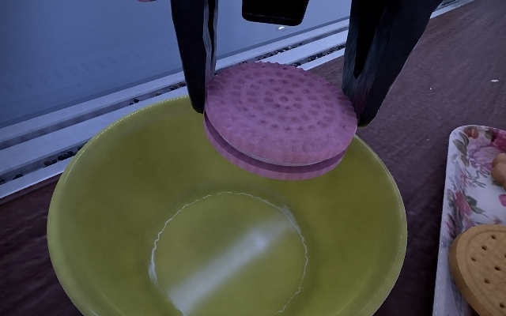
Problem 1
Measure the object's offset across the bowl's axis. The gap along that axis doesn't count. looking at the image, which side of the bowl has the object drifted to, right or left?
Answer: right
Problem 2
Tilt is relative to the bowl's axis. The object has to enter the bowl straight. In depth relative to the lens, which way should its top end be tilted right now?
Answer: Away from the lens
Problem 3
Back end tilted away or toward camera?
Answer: toward
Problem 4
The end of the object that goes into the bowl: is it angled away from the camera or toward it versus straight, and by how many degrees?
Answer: Away from the camera, 3°
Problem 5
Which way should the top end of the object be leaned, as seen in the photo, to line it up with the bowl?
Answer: Left
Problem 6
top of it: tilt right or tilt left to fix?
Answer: left
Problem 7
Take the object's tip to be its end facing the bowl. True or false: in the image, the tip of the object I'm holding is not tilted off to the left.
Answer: False
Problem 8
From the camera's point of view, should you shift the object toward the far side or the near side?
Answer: The near side
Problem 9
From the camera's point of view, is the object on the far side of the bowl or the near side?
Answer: The far side
